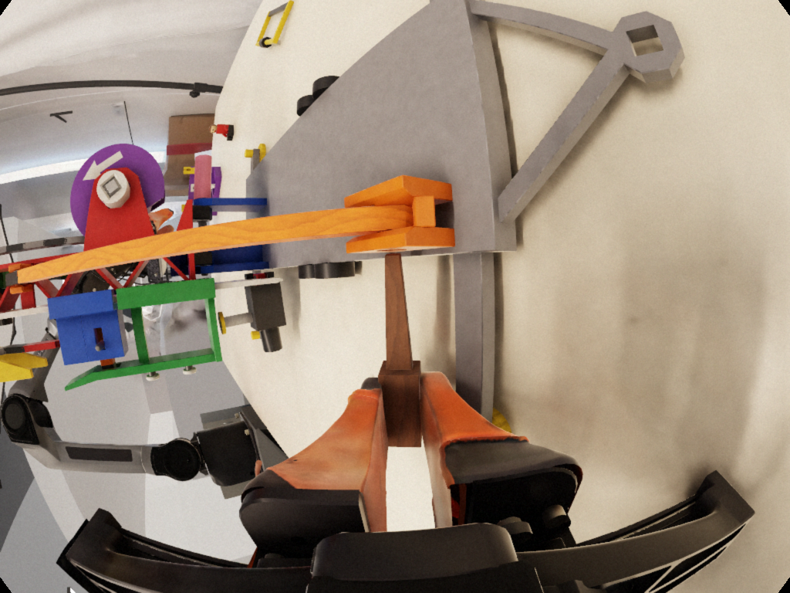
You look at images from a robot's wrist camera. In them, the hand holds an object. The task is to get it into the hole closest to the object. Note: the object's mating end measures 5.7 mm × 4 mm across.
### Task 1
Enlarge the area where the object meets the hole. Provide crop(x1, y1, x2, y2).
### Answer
crop(340, 240, 470, 370)
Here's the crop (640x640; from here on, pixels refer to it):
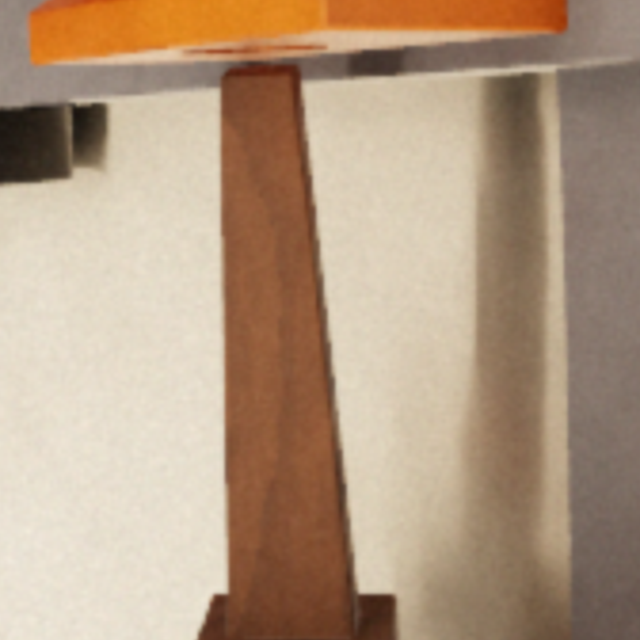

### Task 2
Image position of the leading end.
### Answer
(259, 69)

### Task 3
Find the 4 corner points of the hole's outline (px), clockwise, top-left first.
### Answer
(184, 51), (320, 42), (319, 45), (189, 54)

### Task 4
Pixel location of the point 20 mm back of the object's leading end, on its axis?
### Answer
(278, 363)

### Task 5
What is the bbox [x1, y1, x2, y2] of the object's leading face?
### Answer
[217, 63, 301, 75]

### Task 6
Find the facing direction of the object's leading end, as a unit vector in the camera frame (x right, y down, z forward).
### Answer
[-0.06, -0.97, -0.25]

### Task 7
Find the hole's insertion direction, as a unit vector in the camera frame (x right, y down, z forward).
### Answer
[-0.07, -0.99, -0.09]

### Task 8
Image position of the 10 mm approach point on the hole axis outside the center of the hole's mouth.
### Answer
(263, 197)

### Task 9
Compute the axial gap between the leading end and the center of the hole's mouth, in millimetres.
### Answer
2 mm

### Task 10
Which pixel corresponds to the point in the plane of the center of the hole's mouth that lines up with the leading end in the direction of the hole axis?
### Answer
(258, 46)

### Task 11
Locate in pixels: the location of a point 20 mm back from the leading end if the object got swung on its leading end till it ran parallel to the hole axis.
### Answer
(280, 374)

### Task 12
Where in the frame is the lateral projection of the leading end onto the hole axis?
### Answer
(254, 70)

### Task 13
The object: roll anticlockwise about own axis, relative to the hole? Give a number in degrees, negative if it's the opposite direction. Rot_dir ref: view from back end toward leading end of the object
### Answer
7

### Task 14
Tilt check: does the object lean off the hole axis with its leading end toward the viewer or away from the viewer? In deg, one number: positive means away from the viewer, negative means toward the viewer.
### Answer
-9

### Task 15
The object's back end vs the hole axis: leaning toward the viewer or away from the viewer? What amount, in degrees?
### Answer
away, 9°

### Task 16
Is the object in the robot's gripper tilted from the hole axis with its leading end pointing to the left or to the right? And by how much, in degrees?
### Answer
0°

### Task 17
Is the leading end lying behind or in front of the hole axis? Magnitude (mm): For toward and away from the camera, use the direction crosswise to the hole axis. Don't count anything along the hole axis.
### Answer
Unclear from this view: somewhere between 9 mm in front and 14 mm behind. I'd look again from closer, or from another side.

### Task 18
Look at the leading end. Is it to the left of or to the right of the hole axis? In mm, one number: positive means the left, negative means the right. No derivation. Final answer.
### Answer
0
